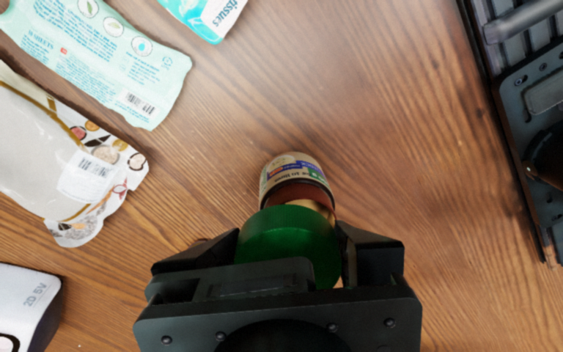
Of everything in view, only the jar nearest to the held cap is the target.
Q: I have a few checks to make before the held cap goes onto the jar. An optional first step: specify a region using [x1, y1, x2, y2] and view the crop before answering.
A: [200, 100, 380, 280]
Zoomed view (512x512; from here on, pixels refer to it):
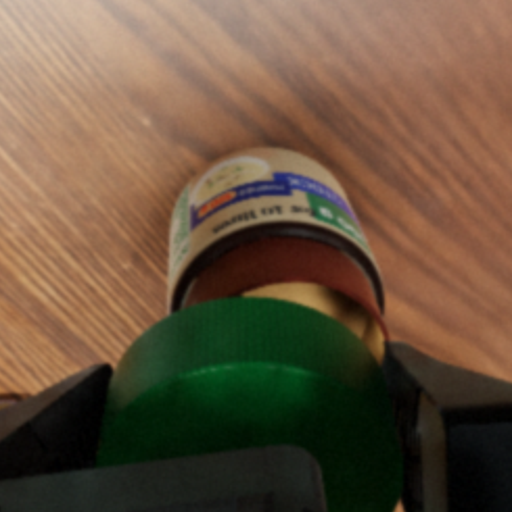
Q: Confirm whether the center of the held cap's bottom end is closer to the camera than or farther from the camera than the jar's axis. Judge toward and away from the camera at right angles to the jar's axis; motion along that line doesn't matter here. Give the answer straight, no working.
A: Closer
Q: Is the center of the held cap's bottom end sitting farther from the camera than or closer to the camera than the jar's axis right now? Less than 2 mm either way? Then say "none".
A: Closer
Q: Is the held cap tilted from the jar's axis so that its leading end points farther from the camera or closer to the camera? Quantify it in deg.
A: 1° farther
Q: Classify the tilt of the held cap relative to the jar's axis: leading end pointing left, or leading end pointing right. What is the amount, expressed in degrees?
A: 4° right
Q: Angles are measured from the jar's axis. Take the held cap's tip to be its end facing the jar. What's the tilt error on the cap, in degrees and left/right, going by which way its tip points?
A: 4° right
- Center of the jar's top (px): (287, 364)
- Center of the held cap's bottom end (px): (247, 412)
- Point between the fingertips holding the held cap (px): (245, 374)
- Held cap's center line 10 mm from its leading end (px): (248, 442)
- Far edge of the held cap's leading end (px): (264, 509)
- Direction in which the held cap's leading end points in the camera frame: [0.00, -0.48, 0.88]
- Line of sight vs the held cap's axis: 42°
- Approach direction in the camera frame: [-0.07, -0.48, 0.87]
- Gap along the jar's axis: 30.3 mm
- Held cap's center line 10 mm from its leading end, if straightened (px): (251, 442)
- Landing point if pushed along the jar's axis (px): (238, 335)
